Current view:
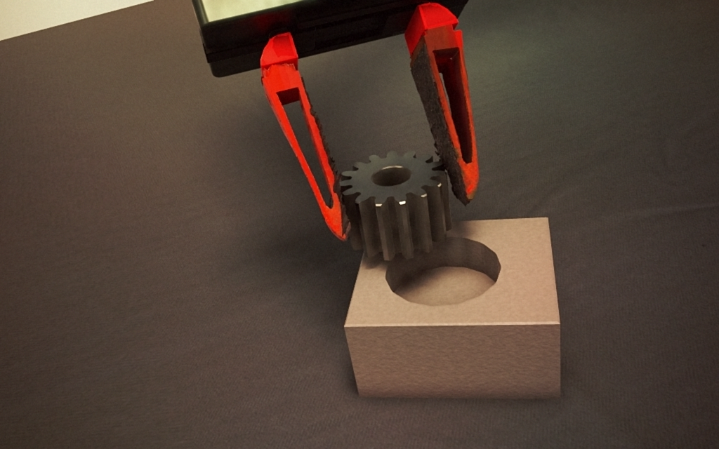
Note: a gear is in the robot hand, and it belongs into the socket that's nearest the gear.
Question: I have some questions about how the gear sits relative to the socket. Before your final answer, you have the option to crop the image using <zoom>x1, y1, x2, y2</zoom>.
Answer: <zoom>280, 40, 640, 400</zoom>
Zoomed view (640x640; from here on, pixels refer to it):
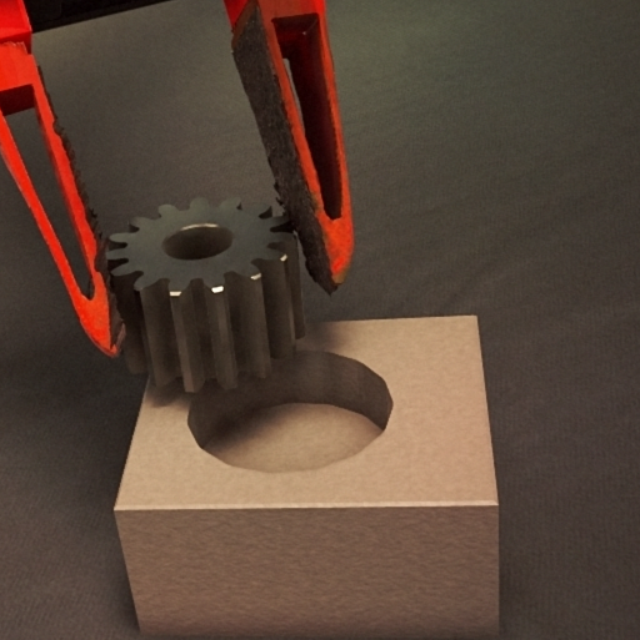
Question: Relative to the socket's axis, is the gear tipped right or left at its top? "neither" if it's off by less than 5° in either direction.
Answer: neither
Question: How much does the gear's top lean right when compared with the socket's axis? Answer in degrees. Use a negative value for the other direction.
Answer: 0
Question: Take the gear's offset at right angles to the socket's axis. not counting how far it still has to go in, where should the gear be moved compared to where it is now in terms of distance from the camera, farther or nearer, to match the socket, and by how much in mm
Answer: nearer, 21.3 mm
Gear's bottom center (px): (211, 338)
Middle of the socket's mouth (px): (288, 407)
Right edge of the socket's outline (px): (391, 394)
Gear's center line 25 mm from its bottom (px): (198, 242)
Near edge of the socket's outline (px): (300, 472)
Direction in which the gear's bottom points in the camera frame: [0.15, 0.83, 0.53]
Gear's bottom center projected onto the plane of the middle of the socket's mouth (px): (215, 361)
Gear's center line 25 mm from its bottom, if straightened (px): (197, 242)
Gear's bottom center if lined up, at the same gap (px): (285, 383)
